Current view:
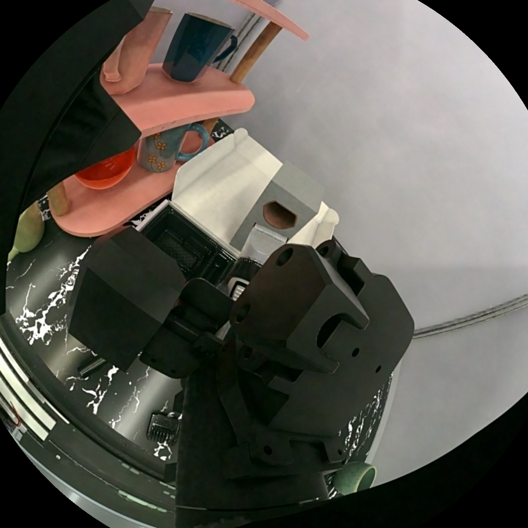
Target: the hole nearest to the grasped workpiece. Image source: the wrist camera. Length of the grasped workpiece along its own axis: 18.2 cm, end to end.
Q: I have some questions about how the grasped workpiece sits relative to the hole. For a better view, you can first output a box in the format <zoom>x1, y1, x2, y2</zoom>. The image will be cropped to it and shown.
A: <zoom>190, 170, 380, 360</zoom>
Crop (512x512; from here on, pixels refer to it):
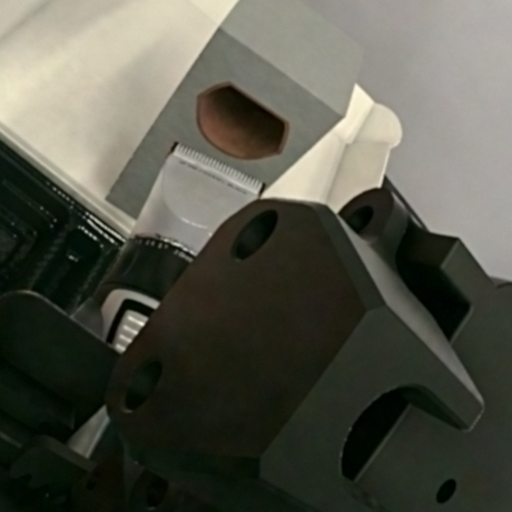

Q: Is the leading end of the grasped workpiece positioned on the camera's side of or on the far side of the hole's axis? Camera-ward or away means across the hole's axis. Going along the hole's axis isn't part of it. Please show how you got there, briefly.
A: Leading end at (221, 161), hole at (240, 124)
Gap along the axis ≈ 31.9 mm
Pushed straight in, it lands at (244, 117)
Its miss has a component of 7.6 px towards the camera
Scale that way ≈ 1.65 px/mm
Offset = 7.6 / 1.65 = 4.6 mm
=> camera's side

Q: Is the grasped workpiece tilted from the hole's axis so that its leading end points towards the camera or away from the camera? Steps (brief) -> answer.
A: If it were straight, the grasped workpiece would be seen about 45° from end-on
It's seen about 49° from end-on
Its back end leans 49 - 45 = 4° away from the camera, so its leading end points towards the camera
=> towards

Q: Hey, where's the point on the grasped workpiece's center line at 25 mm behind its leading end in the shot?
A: (199, 204)
